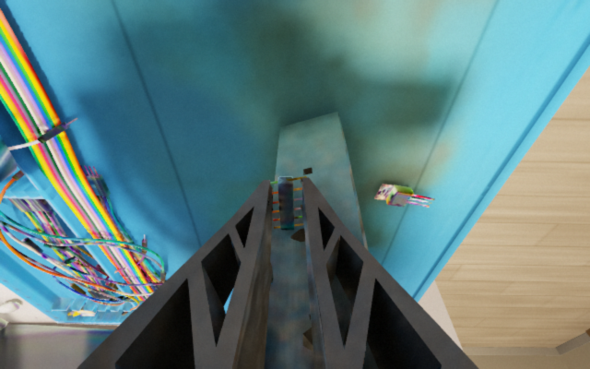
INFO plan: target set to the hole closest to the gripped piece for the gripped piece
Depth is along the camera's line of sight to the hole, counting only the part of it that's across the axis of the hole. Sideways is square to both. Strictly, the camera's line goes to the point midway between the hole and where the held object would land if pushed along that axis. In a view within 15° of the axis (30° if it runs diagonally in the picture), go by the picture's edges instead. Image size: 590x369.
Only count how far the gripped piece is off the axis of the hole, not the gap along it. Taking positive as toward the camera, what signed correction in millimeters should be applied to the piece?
+1.9 mm
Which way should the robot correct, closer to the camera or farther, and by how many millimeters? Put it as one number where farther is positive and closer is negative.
-1.9 mm
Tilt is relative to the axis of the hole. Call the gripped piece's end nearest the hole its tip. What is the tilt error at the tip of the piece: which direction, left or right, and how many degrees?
Left, 17°
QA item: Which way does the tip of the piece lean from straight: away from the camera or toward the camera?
The tip leans 7° away from the camera.
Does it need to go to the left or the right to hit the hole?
right
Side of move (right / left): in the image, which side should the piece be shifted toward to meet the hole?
Right
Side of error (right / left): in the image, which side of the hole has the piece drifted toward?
Left
